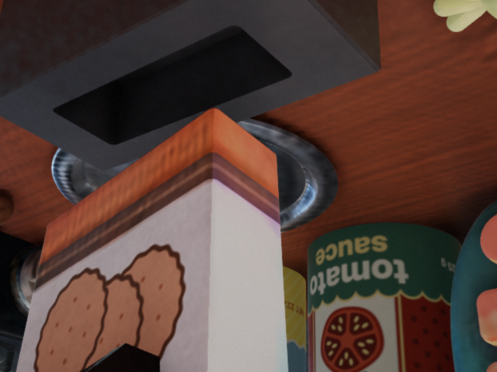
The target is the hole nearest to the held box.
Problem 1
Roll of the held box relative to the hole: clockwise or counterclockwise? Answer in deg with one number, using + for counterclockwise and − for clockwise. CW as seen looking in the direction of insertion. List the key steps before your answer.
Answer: Across its leading end, its midline runs from (121, 167) to (186, 209)
Matched to the hole, that would run from (125, 165) to (183, 211)
So it's rolled about 6° counterclockwise
=> 6

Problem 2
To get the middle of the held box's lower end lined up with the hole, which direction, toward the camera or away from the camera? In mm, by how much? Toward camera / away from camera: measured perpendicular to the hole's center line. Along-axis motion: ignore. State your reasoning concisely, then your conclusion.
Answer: Leading end at (155, 189), hole at (165, 93)
Gap along the axis ≈ 20.6 mm
Pushed straight in, it lands at (163, 98)
Its miss has a component of 5.3 px away from the camera
Scale that way ≈ 2.69 px/mm
Offset = 5.3 / 2.69 = 2.0 mm
=> 2.0 mm toward

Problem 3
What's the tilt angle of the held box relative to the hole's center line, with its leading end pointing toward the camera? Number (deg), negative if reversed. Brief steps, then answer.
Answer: If it were straight, the held box would be seen about 64° from end-on
It's seen about 49° from end-on
Its rear end leans 64 - 49 = 15° toward the camera, so its leading end points away from the camera
=> -15

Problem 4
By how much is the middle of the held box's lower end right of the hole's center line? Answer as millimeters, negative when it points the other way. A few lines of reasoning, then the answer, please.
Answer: Leading end at (155, 189), hole at (165, 93)
Gap along the axis ≈ 20.6 mm
Pushed straight in, it lands at (163, 98)
Its miss has a component of 1.0 px left
Scale that way ≈ 4.92 px/mm
Offset = 1.0 / 4.92 = 0.2 mm
=> -0.2

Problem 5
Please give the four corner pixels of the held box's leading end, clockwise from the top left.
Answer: (46, 221), (214, 100), (279, 152), (109, 257)

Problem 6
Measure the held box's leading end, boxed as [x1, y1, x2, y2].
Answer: [46, 100, 279, 257]

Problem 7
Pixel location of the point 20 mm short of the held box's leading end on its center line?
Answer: (147, 275)

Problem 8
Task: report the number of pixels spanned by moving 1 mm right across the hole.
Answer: 4.9

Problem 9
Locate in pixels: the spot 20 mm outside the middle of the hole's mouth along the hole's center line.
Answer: (156, 181)

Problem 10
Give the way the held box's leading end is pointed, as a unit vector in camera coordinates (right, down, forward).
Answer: [0.03, -0.76, 0.65]

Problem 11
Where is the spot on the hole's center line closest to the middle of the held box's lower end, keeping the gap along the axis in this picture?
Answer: (156, 184)

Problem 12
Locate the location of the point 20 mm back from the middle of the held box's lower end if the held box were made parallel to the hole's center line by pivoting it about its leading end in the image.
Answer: (145, 288)
